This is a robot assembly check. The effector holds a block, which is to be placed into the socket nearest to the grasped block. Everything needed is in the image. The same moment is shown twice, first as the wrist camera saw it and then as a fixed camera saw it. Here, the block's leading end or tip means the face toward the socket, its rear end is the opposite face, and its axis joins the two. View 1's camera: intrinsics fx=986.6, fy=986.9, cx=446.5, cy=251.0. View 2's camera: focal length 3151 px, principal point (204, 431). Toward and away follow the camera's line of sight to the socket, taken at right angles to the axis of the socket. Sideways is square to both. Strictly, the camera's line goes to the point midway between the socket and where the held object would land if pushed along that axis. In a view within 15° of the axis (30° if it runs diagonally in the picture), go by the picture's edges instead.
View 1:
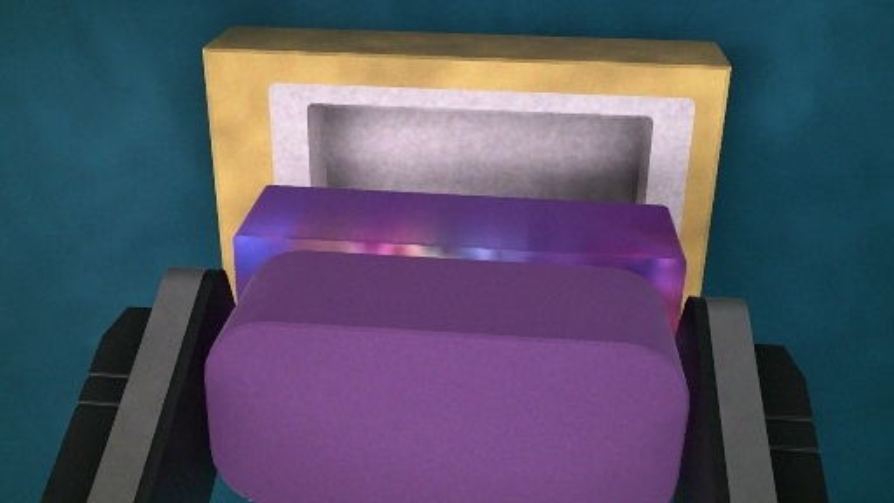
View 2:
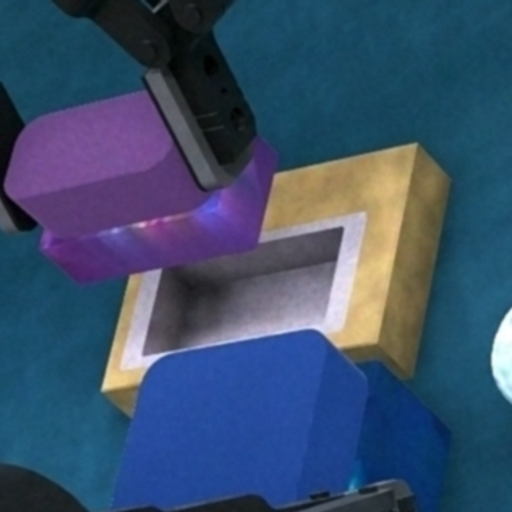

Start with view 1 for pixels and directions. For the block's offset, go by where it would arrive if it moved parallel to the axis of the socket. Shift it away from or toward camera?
Toward
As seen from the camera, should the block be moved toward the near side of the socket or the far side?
near
